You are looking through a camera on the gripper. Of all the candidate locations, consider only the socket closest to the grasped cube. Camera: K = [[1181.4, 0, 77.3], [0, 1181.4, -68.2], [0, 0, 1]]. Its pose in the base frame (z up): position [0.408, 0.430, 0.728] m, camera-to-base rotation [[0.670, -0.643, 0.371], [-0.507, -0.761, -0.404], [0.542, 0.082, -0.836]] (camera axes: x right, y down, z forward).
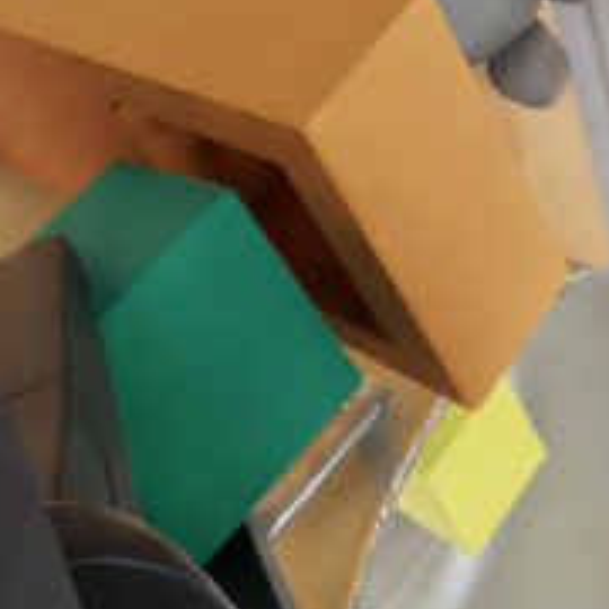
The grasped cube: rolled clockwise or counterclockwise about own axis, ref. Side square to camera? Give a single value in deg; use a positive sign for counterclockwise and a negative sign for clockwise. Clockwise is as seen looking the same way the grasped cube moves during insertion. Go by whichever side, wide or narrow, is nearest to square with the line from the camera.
-30
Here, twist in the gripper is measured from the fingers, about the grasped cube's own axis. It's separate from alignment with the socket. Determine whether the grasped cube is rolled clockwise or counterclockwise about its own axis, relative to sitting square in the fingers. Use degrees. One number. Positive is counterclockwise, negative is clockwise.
10
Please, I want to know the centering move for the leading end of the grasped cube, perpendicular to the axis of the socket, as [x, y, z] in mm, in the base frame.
[0.0, 6.1, 3.6]
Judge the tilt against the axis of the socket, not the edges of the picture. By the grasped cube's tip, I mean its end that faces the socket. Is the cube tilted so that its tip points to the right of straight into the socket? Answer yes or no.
yes
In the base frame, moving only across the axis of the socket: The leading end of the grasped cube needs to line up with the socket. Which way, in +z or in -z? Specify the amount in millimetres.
3.6 mm +z
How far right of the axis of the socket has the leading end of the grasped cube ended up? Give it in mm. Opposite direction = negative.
2.1
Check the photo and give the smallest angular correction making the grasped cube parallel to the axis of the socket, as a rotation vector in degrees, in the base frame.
[0, 2, 4]
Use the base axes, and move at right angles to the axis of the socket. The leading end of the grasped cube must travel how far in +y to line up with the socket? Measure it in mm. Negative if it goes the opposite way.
6.1
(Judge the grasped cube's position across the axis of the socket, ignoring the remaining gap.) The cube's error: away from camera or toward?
Away from the camera.
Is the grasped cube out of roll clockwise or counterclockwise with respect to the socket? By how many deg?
13° counterclockwise
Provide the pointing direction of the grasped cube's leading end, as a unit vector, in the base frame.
[1.00, -0.06, 0.04]
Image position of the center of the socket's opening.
(245, 217)
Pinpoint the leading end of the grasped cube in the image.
(233, 260)
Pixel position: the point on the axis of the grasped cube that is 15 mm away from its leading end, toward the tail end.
(148, 347)
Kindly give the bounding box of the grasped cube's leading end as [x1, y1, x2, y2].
[116, 155, 368, 380]
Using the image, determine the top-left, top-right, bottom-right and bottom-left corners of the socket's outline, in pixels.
(110, 99), (281, 164), (393, 346), (218, 257)
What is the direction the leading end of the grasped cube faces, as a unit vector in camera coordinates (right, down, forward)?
[0.72, -0.59, 0.36]
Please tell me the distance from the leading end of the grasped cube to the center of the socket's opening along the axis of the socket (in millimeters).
3.0
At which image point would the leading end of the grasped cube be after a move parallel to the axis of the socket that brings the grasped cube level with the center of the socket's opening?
(248, 242)
